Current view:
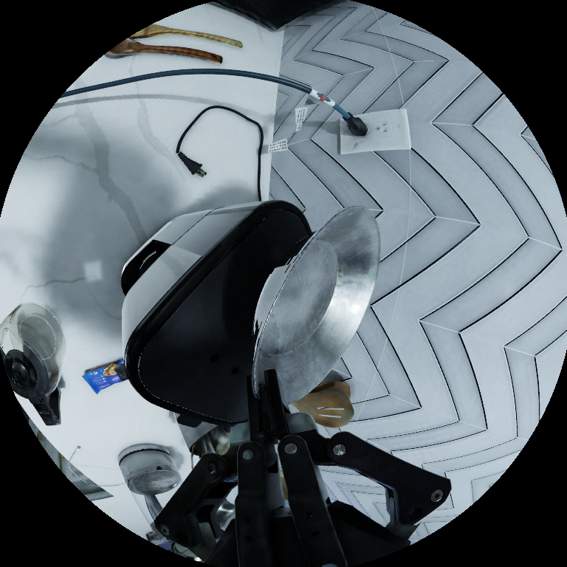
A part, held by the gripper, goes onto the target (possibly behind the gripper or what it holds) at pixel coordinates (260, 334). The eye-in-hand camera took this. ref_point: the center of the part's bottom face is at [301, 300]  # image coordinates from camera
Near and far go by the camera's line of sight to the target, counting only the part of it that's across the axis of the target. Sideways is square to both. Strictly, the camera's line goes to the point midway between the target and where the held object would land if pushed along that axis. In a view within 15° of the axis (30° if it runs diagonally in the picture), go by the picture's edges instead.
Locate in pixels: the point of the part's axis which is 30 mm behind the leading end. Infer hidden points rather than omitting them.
[340, 318]
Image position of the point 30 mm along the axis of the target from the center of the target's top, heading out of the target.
[291, 352]
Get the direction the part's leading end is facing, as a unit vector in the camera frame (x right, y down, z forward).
[-0.75, -0.33, 0.58]
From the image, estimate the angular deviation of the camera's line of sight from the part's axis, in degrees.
61°
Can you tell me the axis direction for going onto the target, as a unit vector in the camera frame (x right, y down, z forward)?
[-0.71, -0.22, 0.67]
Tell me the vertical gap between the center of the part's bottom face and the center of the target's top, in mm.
16 mm
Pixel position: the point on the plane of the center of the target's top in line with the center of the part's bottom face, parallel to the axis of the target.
[285, 294]
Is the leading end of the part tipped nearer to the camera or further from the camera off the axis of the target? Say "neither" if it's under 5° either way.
Nearer
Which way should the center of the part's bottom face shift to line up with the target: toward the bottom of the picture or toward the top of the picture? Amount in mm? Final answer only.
Down, 34 mm
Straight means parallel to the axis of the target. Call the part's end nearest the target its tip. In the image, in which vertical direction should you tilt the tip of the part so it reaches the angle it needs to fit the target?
Down
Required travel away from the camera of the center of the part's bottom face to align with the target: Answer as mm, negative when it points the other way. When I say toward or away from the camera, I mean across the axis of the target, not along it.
-5
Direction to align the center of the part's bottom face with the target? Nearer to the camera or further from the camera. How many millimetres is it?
Nearer, 5 mm
